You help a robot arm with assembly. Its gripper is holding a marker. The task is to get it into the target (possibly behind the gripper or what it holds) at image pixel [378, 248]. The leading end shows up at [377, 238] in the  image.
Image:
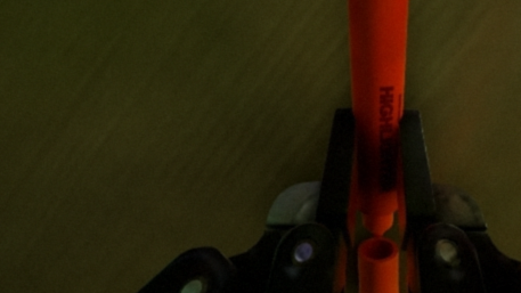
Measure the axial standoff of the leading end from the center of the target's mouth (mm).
4.0
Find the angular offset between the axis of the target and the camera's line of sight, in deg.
57
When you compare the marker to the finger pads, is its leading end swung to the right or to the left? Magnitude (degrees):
1° right
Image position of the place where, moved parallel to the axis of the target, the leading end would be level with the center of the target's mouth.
[377, 248]
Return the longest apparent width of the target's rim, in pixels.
31
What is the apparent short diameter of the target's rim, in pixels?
19
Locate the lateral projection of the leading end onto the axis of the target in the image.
[377, 239]
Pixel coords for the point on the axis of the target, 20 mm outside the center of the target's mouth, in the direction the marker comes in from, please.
[376, 199]
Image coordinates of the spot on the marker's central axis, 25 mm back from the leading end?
[377, 184]
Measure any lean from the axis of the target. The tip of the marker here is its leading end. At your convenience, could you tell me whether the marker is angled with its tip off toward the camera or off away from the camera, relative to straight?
Away
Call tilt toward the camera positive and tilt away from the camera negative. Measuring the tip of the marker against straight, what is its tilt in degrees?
-15°
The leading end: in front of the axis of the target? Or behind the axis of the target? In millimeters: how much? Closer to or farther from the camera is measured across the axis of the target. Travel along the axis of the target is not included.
0.4 mm behind
